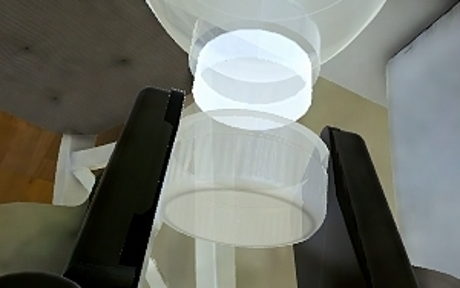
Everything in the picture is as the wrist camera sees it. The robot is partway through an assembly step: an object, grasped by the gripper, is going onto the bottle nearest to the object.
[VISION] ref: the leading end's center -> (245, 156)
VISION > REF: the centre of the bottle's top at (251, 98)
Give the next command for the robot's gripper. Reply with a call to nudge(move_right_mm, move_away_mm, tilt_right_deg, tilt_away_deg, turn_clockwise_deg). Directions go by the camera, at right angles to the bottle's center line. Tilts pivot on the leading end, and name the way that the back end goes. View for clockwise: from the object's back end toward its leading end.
nudge(0.1, 0.3, 1, 0, 0)
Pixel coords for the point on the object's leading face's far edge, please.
(242, 191)
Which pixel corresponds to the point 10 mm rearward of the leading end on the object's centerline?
(239, 212)
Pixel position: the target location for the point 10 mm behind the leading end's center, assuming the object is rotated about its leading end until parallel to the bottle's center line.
(240, 213)
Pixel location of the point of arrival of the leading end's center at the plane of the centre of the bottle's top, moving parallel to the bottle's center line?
(251, 97)
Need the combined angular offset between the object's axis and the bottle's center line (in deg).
1°
